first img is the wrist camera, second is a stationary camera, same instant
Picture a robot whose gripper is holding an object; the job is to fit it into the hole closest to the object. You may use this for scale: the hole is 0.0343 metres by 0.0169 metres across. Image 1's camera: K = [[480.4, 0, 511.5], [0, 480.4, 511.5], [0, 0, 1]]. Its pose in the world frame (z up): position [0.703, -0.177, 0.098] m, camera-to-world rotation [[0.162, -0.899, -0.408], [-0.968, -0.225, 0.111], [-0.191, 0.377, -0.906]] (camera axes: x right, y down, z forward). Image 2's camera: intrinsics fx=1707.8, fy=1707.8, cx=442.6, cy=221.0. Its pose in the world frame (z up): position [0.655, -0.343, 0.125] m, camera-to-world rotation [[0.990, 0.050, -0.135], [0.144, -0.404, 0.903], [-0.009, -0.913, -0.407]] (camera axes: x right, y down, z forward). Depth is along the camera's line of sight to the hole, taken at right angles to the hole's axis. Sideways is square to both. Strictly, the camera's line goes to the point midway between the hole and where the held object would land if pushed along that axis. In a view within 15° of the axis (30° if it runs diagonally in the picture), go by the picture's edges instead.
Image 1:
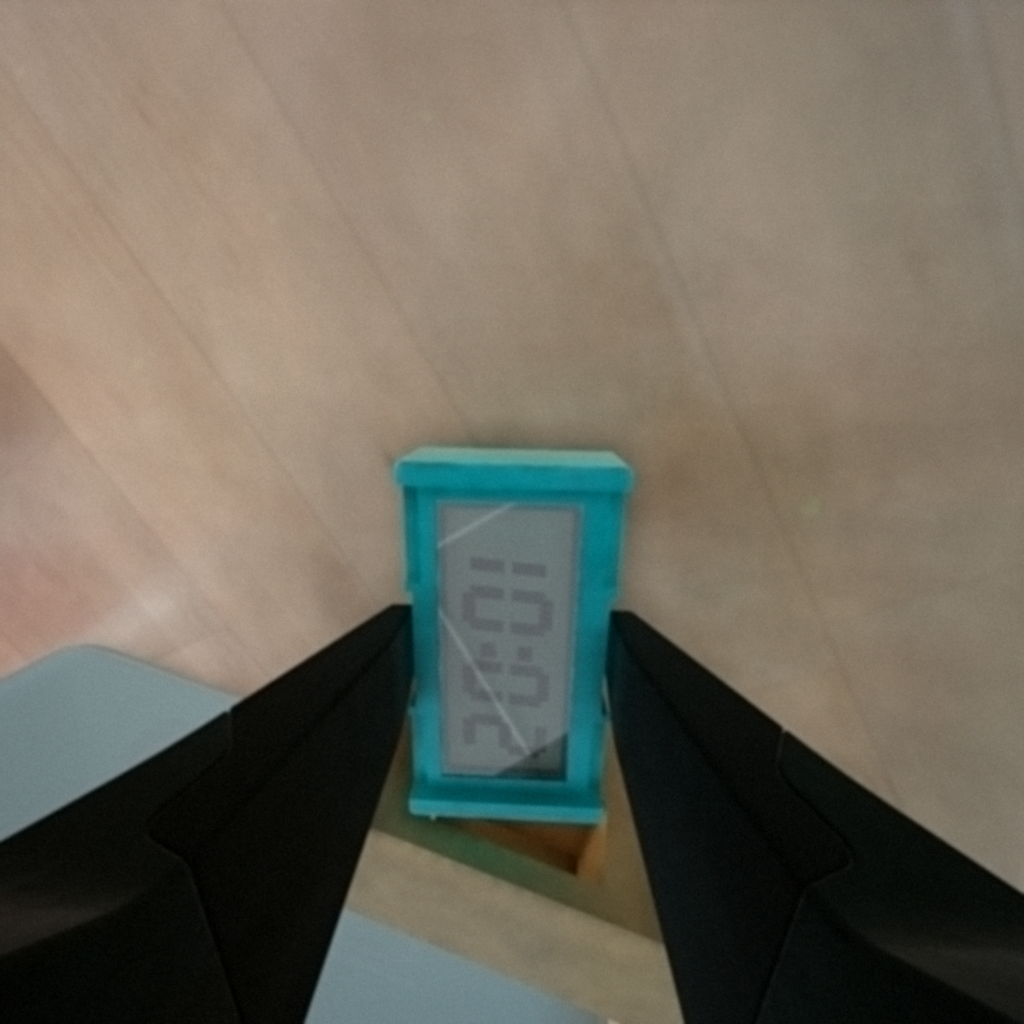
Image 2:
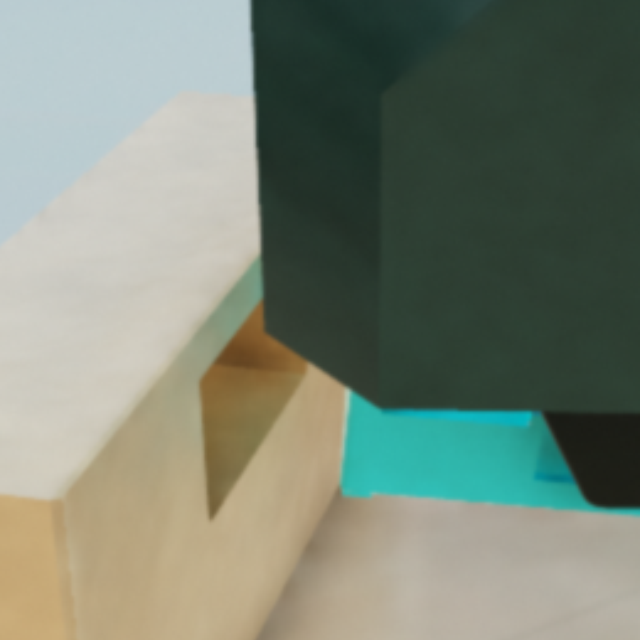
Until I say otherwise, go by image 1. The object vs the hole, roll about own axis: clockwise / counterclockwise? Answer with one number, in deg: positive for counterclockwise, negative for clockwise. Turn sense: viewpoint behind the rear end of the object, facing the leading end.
9
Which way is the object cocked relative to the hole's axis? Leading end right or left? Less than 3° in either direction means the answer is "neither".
Right
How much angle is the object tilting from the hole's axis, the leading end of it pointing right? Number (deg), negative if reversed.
15
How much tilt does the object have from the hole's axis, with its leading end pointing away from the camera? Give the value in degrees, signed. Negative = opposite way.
-5
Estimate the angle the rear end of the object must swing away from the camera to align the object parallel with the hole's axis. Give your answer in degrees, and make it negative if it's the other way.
-5
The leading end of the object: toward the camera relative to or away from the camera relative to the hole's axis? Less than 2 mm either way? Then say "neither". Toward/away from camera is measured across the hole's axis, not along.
Toward
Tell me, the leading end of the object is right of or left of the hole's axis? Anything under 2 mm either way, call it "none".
Left
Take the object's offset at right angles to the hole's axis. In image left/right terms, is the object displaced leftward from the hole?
Yes
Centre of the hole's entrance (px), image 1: [523, 809]
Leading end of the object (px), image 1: [507, 782]
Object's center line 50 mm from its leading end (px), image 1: [513, 531]
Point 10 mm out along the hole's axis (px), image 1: [536, 777]
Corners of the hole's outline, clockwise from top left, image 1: [457, 745], [607, 802], [604, 887], [429, 818]
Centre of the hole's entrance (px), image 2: [258, 376]
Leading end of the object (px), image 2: [350, 342]
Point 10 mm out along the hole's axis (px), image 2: [345, 385]
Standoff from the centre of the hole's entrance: 9 mm
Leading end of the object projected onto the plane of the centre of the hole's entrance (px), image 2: [272, 334]
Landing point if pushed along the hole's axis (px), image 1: [496, 812]
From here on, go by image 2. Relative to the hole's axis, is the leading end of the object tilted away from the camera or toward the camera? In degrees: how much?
Toward, 16°
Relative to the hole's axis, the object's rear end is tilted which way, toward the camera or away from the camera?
Away
